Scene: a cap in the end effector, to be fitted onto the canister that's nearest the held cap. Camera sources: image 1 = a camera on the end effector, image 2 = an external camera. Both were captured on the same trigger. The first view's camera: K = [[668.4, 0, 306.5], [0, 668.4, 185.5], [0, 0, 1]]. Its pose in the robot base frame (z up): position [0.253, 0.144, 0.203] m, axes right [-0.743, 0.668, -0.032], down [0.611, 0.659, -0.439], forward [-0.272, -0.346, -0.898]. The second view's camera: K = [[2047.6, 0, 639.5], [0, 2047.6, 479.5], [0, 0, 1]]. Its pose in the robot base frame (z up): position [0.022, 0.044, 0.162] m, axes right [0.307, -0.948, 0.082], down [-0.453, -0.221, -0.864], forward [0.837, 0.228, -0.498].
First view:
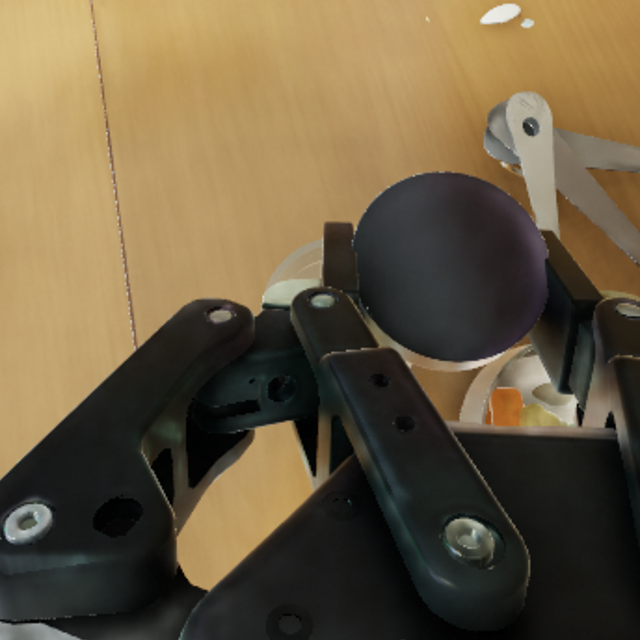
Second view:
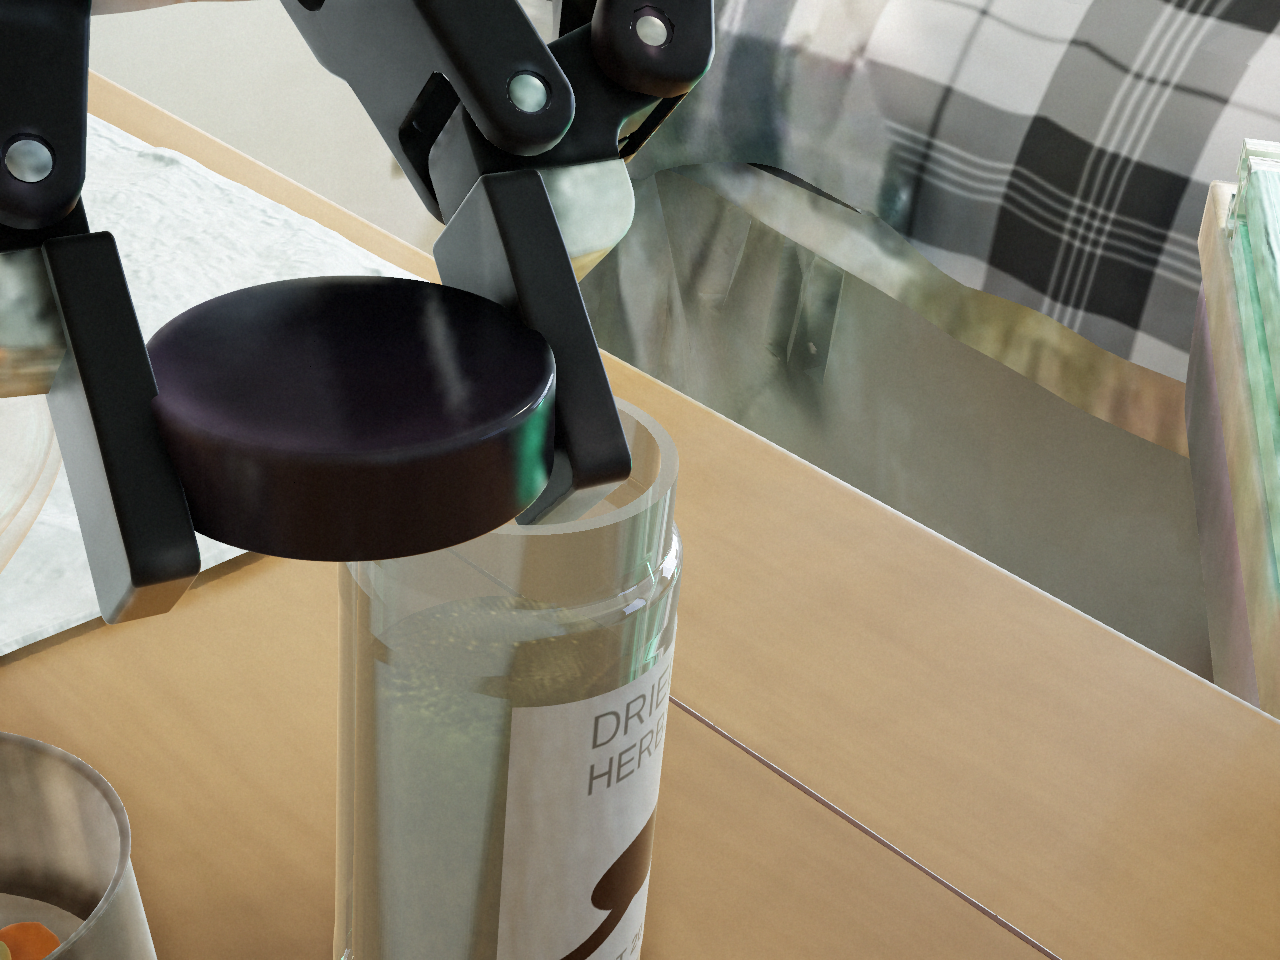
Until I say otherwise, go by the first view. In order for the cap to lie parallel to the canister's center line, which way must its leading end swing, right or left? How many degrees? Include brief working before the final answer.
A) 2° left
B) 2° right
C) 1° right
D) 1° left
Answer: Leading end at (441, 275)
10 mm back along its center line: (448, 262)
If it were straight, that would be at (447, 261)
The difference has a component of 1.4 px right
At about 4.6 px/mm, that's 1.4 / 4.6 = 0.3 mm
Its rear end leans asin(0.3 / 10) = 2° that way, so its leading end points left
Answer: B

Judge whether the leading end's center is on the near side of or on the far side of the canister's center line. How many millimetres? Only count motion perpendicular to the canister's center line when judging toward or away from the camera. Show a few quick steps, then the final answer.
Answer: The first view: leading end at (441, 275), canister at (340, 310)
The second view: leading end at (350, 456), canister at (517, 449)
Let g be the gap along the axis, d the offset away from the first view's camera, and s the offset to the right in the first view
s ≈ 20.9 mm
In the first view it looks 9.4 mm out along the axis: 0.27 g + 0.94 d - 0.23 s = 9.4
In the second view it looks -1.9 mm out along the axis: 0.87 g - 0.48 d - 0.1 s = -1.9
Solving: g = 7.4 mm, d = 13.0 mm
Answer: 13.0 mm to the far side

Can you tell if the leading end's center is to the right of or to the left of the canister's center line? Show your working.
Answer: Leading end at (441, 275), canister at (340, 310)
Gap along the axis ≈ 7.3 mm
Pushed straight on, it lands at (436, 285)
Its miss has a component of 86.7 px right
Scale that way ≈ 4.14 px/mm
Offset = 86.7 / 4.14 = 20.9 mm
Answer: right

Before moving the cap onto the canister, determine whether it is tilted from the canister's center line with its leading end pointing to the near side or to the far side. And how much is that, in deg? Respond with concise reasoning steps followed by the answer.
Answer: If it were straight, the cap would be seen about 21° from end-on
It's seen about 20° from end-on
Its rear end leans 21 - 20 = 1° to the near side, so its leading end points to the far side
Answer: 1° to the far side
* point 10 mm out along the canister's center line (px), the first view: (340, 298)
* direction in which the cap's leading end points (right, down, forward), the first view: [0.01, 0.42, 0.91]
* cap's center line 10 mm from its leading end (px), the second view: (348, 374)
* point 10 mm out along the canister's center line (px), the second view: (521, 374)
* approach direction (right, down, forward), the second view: [-0.08, 0.86, 0.50]
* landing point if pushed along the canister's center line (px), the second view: (350, 514)
